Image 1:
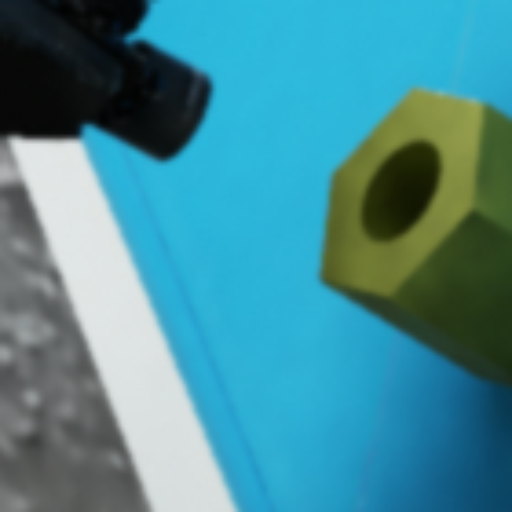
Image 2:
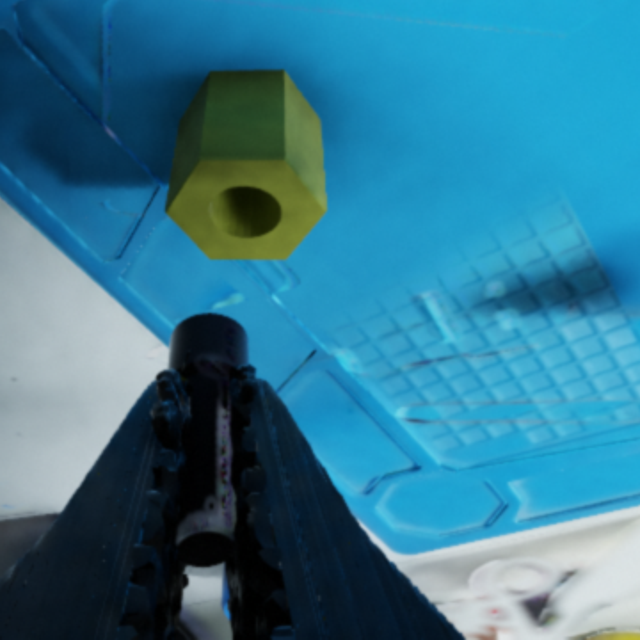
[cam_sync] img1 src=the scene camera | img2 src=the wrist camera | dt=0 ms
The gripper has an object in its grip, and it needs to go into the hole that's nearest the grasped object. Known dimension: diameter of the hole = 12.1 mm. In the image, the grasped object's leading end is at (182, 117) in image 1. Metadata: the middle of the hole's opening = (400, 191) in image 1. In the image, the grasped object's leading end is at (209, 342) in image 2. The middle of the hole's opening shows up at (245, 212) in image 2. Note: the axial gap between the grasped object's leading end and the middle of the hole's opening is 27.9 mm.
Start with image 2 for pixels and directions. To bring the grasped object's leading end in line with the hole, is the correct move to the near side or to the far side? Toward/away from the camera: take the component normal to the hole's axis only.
far side
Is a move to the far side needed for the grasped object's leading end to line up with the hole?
yes
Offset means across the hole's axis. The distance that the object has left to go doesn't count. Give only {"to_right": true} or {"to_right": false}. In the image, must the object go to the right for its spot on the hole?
{"to_right": true}
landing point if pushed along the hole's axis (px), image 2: (221, 195)
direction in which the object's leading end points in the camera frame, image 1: [0.80, 0.44, 0.42]
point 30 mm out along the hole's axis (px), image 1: (198, 66)
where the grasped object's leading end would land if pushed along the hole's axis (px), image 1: (370, 233)
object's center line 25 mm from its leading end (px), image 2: (206, 522)
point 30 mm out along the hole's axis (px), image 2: (237, 375)
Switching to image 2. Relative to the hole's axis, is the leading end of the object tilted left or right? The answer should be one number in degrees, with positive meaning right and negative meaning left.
-3
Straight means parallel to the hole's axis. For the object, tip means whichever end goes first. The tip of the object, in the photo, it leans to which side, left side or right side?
left
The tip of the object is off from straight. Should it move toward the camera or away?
toward
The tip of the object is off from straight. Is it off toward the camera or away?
away
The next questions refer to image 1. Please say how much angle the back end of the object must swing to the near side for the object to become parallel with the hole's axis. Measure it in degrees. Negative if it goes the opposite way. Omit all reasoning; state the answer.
10
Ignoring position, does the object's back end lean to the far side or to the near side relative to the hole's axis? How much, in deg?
far side, 10°
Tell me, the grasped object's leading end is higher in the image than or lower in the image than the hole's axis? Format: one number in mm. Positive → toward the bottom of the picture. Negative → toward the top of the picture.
5
